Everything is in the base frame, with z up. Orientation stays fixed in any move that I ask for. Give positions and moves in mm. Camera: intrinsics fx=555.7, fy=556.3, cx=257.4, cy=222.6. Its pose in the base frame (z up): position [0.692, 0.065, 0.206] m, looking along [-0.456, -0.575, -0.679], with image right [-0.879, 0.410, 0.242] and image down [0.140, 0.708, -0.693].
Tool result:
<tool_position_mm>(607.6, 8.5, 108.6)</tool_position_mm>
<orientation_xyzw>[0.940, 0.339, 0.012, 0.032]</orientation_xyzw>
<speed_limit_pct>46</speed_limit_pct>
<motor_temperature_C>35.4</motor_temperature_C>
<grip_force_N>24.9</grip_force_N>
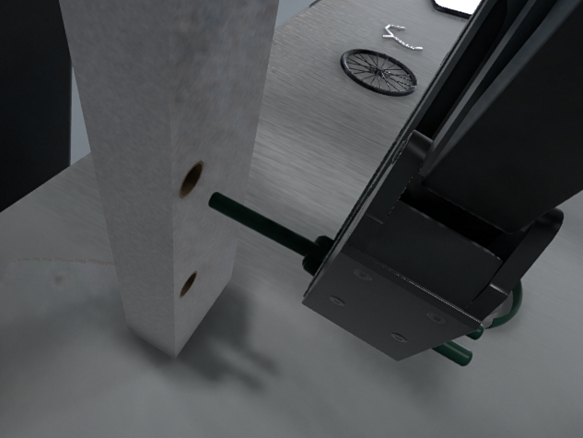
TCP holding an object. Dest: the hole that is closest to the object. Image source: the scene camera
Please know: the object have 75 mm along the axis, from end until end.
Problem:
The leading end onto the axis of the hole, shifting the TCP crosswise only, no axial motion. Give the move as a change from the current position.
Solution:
(1.1, 0.8, 3.6)
